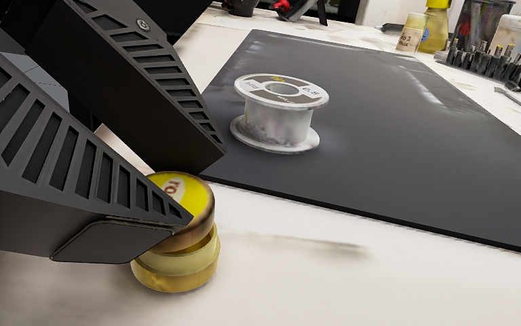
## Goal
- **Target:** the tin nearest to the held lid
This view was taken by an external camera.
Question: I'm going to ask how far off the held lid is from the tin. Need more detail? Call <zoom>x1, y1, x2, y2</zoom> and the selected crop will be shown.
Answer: <zoom>90, 110, 260, 280</zoom>
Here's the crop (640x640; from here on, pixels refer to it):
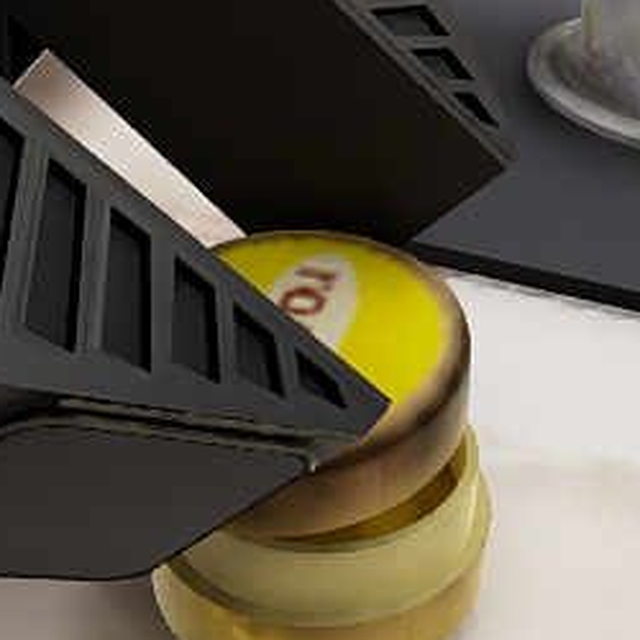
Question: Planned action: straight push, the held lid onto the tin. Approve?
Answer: Not yet. Swing the held lid's rear end 4 degrees right and 7 degrees away from the camera, pivoting on its lower end. Move the held lid 3.0 mm right. Then guide it straight on.
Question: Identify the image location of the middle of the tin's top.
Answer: (328, 447)
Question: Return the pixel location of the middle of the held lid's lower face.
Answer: (295, 401)
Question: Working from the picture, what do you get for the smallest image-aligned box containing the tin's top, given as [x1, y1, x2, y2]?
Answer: [171, 358, 478, 553]
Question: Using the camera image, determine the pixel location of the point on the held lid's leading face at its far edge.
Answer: (300, 290)
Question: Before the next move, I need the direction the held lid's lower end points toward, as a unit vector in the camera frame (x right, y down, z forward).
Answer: [-0.09, 0.81, 0.58]
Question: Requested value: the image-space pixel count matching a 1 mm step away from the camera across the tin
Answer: 7.2
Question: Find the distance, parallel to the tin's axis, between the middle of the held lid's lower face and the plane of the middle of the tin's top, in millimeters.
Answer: 5.0 mm
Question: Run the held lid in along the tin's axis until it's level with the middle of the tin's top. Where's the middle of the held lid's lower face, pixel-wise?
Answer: (293, 446)
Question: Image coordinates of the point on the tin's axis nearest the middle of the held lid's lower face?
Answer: (330, 402)
